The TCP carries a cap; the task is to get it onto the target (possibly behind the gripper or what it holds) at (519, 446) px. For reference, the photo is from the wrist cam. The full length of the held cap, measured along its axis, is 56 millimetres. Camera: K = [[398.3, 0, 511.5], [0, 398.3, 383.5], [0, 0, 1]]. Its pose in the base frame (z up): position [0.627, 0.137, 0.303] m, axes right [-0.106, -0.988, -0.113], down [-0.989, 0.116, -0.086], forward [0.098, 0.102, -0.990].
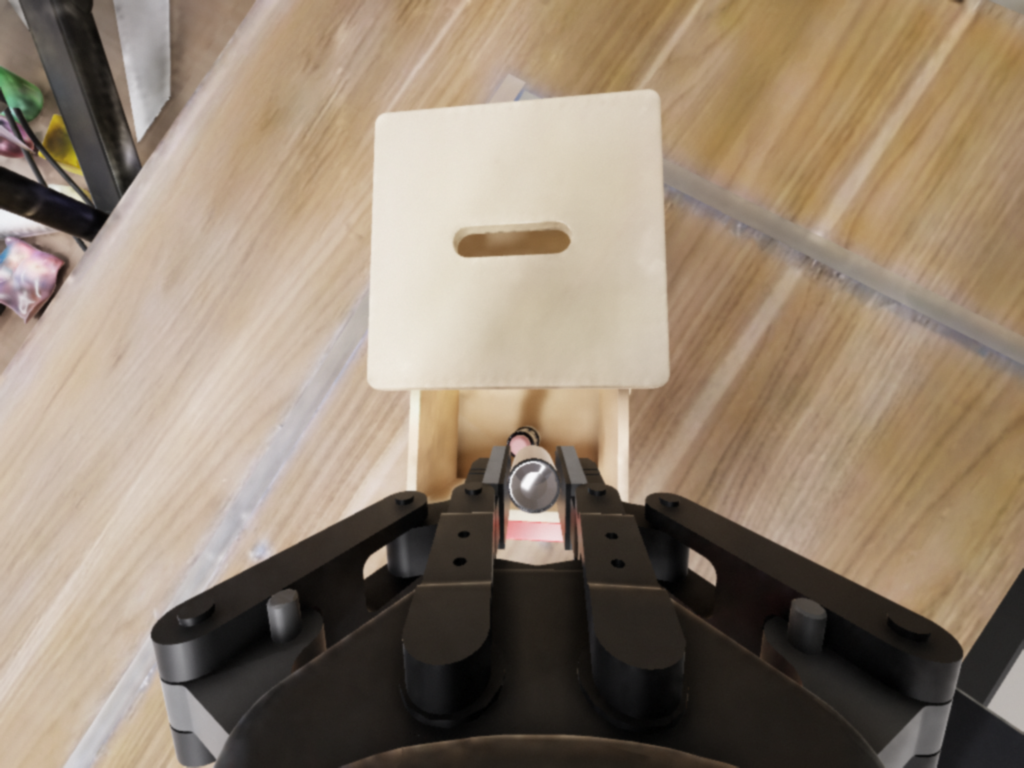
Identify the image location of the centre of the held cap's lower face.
(532, 465)
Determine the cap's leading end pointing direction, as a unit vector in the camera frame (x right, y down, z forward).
[0.05, 0.08, 1.00]
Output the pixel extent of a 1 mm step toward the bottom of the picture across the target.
1.8
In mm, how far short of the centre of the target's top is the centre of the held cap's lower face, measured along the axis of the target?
Hard to tell when looking along the axis: about 13 to 37 mm. A side view would help.
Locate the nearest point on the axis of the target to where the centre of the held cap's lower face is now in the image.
(513, 450)
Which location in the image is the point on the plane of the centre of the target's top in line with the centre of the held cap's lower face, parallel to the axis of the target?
(536, 458)
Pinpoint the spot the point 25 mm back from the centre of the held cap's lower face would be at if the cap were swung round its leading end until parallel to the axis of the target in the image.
(529, 472)
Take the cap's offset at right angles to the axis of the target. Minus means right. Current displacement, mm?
-9.3 mm
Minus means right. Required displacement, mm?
9.3 mm
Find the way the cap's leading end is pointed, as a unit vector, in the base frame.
[0.02, 0.07, -1.00]
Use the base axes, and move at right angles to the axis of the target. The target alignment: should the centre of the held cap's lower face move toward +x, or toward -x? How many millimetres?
7.7 mm +x
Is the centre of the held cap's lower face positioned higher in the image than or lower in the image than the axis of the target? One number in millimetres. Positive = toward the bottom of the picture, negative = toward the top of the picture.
+6.7
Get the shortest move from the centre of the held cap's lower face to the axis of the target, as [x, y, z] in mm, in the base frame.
[7.7, 8.5, 0.0]
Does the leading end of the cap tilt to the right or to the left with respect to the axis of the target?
Left
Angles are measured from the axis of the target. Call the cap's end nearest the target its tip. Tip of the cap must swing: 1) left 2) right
2
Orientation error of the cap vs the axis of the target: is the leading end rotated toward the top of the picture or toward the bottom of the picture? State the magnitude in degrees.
0.5° up
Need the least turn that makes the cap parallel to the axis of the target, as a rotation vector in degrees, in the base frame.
[-4, 1, 0]
